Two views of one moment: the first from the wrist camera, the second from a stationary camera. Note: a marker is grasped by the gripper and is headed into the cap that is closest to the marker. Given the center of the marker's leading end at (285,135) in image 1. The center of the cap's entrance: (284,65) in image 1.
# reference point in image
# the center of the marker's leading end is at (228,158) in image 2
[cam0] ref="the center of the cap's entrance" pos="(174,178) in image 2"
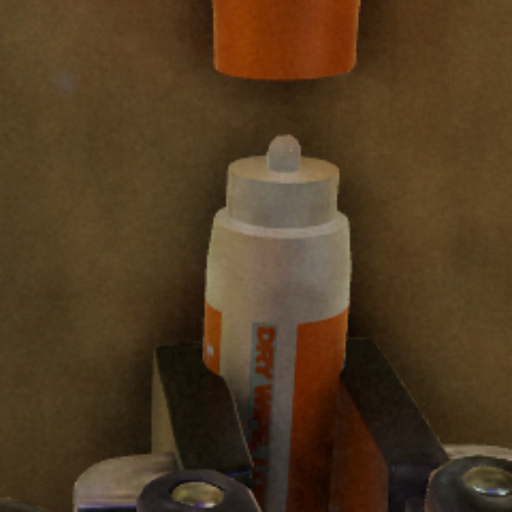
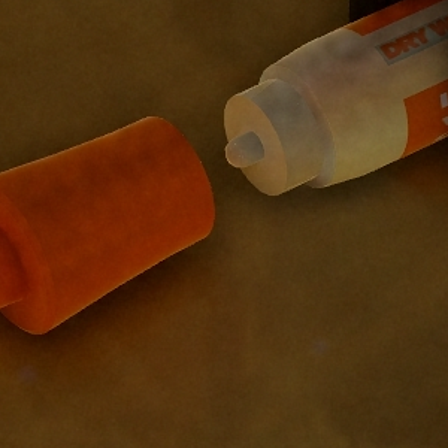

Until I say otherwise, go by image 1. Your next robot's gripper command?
Shift the marker 2 mm toward the camera. Then push it straight in.

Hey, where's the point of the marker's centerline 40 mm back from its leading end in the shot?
(267,446)

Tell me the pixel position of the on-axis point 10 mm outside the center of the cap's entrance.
(282,153)

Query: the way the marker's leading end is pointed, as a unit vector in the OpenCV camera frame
[-0.01, -0.92, -0.40]

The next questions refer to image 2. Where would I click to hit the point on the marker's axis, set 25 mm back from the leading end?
(398,80)

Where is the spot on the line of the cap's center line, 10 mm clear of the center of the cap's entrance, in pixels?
(243,145)

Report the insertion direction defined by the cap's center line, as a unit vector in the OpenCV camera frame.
[-0.79, 0.41, -0.46]

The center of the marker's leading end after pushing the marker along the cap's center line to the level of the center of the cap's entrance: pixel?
(171,185)

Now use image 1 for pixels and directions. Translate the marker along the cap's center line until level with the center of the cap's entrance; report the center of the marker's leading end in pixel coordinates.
(287,62)

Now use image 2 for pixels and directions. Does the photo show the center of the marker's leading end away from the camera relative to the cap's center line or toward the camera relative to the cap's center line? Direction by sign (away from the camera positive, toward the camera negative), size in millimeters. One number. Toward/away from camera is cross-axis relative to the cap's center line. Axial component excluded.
2
